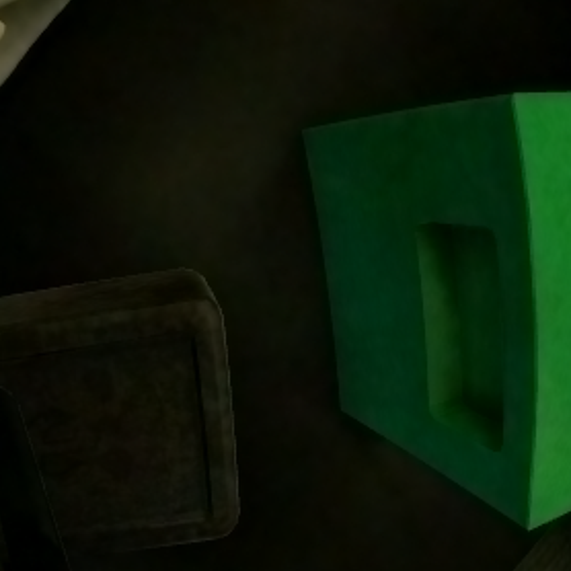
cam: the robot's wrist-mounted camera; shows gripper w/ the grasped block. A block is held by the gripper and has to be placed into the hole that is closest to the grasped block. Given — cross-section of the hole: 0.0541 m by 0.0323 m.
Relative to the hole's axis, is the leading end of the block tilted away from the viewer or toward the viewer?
toward
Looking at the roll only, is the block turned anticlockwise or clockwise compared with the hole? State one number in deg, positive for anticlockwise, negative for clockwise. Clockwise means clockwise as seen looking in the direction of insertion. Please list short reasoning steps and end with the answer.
Across its leading end, its midline runs from (214, 284) to (235, 495)
Matched to the hole, that would run from (213, 283) to (236, 499)
So it's rolled about 5° clockwise
Answer: -5
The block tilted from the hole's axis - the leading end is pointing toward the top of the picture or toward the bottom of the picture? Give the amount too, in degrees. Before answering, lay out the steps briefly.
Leading end at (227, 397)
30 mm back along its center line: (84, 417)
If it were straight, that would be at (87, 432)
The difference has a component of 15.5 px toward the top of the picture
At about 4.88 px/mm, that's 15.5 / 4.88 = 3.2 mm
Its tail end leans asin(3.2 / 30) = 6° that way, so its leading end points toward the bottom of the picture
Answer: 6° down
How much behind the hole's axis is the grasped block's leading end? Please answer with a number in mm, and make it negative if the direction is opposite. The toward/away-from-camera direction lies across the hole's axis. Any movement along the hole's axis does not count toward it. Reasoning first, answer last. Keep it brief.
Leading end at (227, 397), hole at (461, 333)
Gap along the axis ≈ 66.4 mm
Pushed straight in, it lands at (474, 330)
Its miss has a component of 13.7 px toward the viewer
Scale that way ≈ 2.36 px/mm
Offset = 13.7 / 2.36 = 5.8 mm
Answer: -5.8
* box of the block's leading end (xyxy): [204, 270, 245, 530]
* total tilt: 12°
